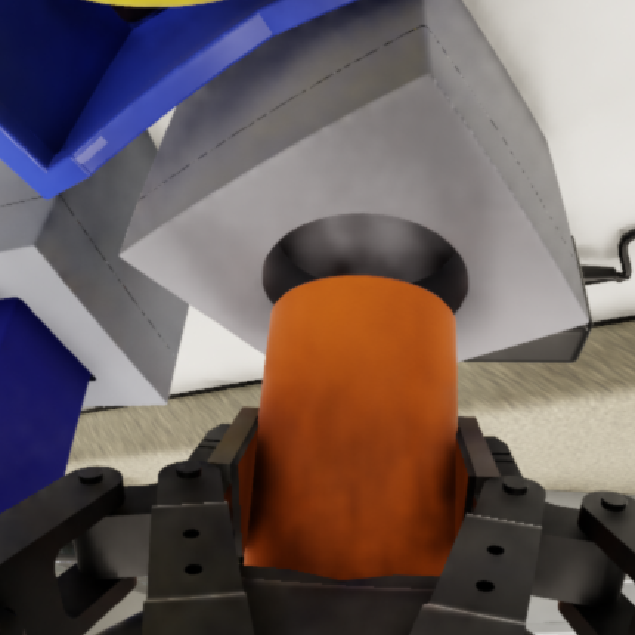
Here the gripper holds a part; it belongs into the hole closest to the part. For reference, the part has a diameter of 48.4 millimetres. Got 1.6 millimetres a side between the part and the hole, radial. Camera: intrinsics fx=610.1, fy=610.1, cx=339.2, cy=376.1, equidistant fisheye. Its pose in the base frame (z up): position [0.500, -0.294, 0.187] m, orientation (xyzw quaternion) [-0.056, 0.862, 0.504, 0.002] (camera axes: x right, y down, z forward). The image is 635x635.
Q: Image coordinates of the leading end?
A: (363, 323)
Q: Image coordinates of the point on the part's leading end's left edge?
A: (271, 319)
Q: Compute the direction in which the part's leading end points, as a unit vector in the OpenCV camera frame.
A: [0.06, -0.92, 0.39]
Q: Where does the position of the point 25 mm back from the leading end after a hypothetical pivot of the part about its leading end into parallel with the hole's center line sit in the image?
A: (359, 409)
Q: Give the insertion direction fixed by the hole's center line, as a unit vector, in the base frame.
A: [0.00, 0.00, -1.00]
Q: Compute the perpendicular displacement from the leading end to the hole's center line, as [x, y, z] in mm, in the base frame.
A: [0.8, -8.3, 0.0]
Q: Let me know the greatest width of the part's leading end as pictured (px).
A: 185 px
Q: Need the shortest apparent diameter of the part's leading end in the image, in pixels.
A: 88 px
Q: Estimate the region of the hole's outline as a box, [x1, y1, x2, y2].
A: [262, 214, 468, 342]
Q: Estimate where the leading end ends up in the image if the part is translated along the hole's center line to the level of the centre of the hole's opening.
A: (364, 306)
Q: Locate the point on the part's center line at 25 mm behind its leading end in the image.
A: (358, 414)
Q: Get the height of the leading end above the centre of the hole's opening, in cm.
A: 0.57 cm
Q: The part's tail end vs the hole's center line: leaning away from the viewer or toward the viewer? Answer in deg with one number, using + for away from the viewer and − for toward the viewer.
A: 7
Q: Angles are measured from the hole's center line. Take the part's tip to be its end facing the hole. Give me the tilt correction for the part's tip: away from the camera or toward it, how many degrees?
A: Away from the camera, 7°
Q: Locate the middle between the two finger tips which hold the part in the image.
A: (356, 454)
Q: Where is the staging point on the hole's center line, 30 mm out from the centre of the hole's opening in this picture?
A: (360, 390)
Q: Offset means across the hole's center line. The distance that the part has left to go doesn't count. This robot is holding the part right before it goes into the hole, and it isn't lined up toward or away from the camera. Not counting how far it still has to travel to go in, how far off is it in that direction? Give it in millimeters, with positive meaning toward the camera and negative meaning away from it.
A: -8.4 mm
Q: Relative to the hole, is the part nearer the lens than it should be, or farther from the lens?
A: Farther
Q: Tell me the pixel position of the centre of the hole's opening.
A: (365, 286)
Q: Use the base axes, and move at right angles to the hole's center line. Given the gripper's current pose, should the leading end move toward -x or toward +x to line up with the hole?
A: +x
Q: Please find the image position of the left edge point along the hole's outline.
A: (262, 282)
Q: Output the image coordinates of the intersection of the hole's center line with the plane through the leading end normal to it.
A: (364, 304)
